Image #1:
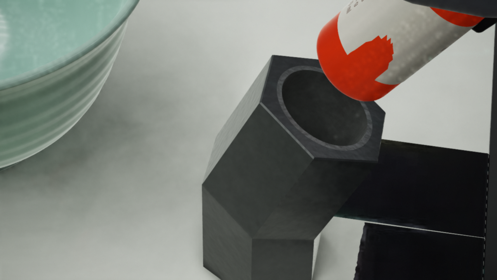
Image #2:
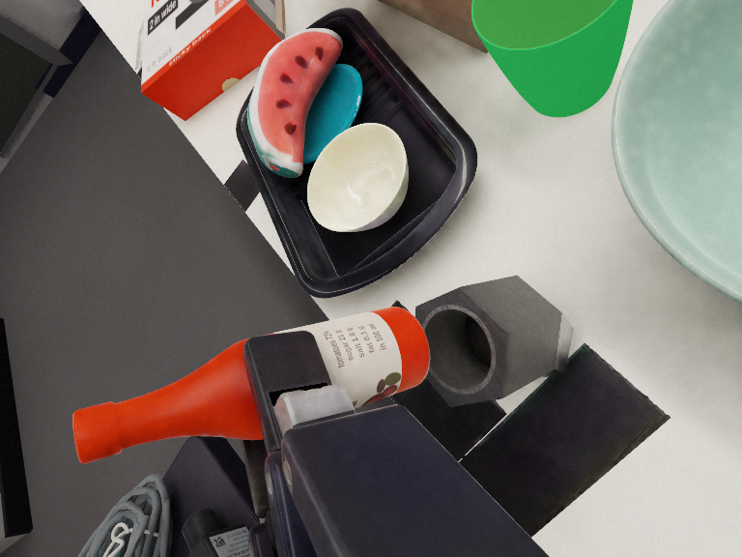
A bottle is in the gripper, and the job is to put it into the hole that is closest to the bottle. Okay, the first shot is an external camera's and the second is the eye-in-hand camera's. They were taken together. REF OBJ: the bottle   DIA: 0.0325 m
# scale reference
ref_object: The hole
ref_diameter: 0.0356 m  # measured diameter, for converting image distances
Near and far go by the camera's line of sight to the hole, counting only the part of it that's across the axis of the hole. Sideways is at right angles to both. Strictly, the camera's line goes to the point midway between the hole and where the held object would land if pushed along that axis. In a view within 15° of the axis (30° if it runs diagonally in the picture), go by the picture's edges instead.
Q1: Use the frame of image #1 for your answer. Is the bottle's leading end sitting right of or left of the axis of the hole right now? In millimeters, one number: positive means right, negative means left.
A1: -2.2

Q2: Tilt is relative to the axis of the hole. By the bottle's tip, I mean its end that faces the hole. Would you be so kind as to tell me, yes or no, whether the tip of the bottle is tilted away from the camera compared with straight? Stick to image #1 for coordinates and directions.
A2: Yes

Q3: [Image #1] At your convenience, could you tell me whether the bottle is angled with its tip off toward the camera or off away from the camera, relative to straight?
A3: Away

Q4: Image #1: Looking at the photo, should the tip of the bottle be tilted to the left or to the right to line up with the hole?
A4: To the right.

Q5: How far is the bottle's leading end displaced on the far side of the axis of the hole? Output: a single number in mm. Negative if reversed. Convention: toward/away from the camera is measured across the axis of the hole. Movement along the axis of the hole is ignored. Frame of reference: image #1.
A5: -7.7

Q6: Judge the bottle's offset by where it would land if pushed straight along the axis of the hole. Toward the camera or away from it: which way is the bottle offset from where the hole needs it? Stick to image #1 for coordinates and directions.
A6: Toward

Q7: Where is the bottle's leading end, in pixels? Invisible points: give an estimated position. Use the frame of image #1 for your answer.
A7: [349, 64]

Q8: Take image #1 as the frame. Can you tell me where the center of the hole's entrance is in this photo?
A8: [325, 107]

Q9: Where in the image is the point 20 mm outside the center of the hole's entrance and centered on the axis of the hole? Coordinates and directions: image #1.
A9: [351, 71]

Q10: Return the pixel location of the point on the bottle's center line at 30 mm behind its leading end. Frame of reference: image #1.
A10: [403, 20]

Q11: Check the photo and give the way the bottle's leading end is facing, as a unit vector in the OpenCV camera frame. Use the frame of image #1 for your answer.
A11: [-0.55, 0.46, 0.70]

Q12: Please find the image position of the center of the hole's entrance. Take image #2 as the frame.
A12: [455, 349]

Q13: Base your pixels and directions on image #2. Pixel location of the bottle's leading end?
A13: [407, 344]

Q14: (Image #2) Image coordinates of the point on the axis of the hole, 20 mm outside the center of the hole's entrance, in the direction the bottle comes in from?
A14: [425, 360]

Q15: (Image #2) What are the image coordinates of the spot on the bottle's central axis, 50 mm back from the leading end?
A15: [289, 378]

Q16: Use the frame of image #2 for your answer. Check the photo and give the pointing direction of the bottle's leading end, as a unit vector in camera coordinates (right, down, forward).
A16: [0.84, -0.15, 0.52]

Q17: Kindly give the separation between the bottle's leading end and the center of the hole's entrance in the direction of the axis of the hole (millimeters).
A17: 27.2 mm

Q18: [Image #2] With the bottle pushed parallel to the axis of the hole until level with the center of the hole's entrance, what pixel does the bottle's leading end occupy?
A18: [449, 331]

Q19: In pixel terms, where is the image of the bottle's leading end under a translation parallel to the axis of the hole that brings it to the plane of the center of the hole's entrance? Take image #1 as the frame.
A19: [312, 114]

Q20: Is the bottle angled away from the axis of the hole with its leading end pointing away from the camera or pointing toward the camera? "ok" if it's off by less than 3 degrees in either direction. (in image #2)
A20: toward

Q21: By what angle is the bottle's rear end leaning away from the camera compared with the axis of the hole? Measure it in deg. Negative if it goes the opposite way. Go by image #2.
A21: 11
